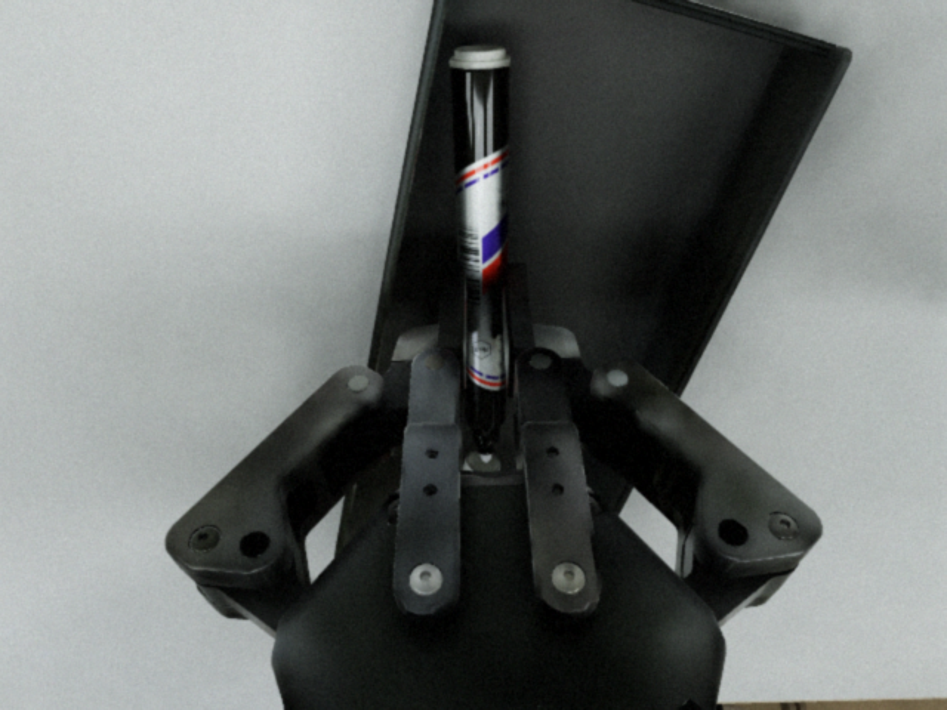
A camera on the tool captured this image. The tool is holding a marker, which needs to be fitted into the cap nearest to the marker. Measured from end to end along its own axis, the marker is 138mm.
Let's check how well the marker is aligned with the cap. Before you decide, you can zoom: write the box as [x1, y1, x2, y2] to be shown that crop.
[400, 370, 550, 520]
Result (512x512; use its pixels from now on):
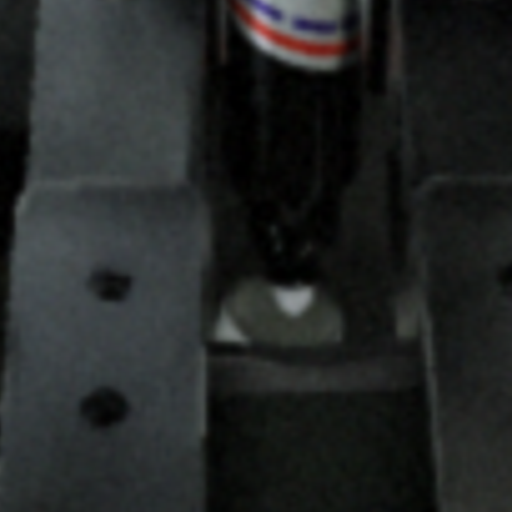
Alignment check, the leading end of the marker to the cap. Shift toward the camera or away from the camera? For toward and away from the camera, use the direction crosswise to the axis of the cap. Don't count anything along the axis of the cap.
away
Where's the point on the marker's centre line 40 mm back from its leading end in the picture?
[288, 7]
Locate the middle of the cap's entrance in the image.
[284, 311]
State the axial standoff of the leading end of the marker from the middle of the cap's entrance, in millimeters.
4.7 mm
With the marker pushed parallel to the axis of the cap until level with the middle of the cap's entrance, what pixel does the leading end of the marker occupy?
[283, 342]
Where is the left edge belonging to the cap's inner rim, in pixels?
[234, 295]
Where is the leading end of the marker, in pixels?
[293, 311]
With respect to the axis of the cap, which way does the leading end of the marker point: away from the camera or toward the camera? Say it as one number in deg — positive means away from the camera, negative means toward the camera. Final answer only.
3
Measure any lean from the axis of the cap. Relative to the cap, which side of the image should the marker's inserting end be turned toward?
Left
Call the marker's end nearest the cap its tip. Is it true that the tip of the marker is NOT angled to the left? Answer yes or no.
yes
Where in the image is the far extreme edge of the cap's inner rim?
[294, 279]
